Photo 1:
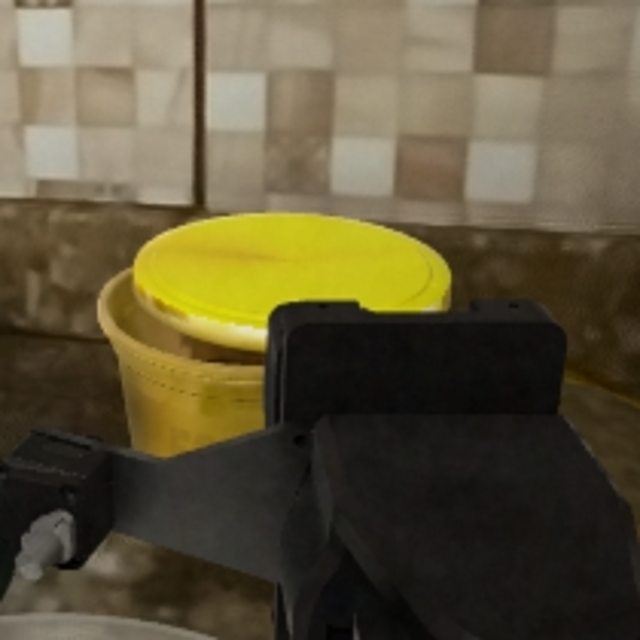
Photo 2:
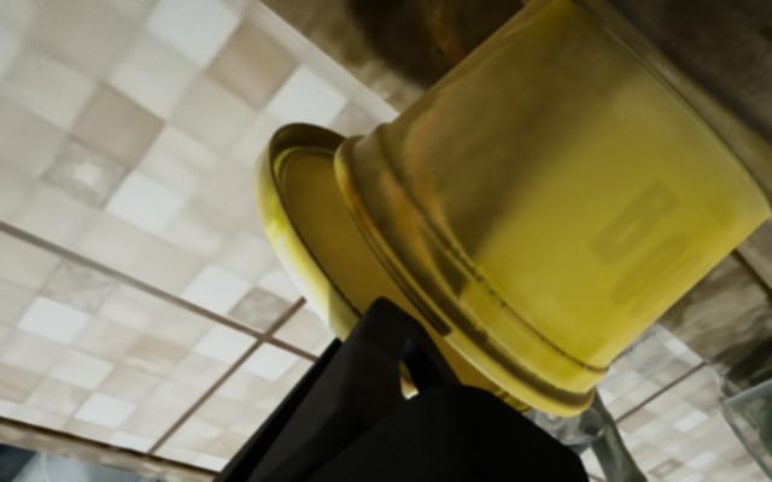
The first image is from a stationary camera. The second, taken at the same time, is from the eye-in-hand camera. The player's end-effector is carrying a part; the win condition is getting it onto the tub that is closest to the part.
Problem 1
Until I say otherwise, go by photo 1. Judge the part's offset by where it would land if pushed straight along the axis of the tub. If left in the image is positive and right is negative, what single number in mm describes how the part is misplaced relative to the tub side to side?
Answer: -15.9 mm
